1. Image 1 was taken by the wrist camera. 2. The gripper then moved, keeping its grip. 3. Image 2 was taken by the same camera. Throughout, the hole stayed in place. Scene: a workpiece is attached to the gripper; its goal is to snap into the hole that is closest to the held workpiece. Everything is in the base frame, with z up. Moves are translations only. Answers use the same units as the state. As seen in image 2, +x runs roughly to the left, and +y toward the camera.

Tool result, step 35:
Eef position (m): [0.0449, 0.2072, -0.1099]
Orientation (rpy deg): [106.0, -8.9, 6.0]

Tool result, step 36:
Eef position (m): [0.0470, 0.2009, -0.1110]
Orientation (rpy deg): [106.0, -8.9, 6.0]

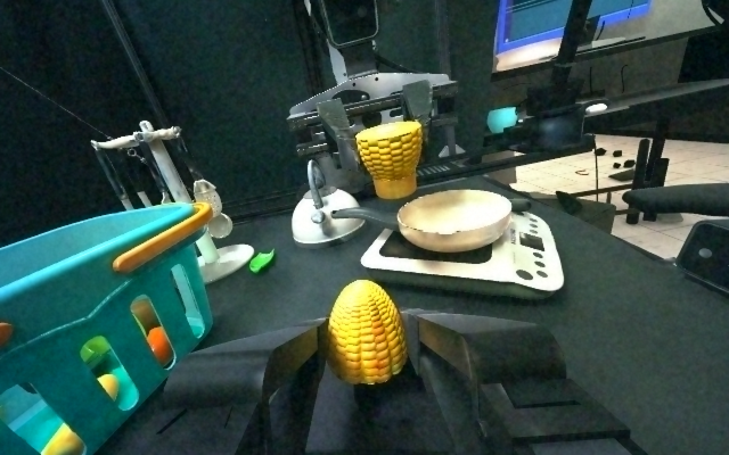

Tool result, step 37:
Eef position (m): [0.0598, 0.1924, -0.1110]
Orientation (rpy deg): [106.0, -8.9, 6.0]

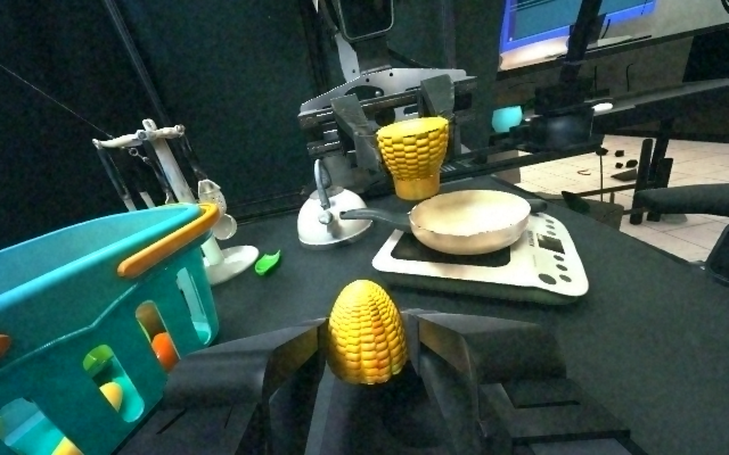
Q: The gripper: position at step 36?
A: [0.0470, 0.2009, -0.1110]
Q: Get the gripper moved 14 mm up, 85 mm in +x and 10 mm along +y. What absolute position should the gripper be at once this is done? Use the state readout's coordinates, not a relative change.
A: [0.1448, 0.2024, -0.0970]
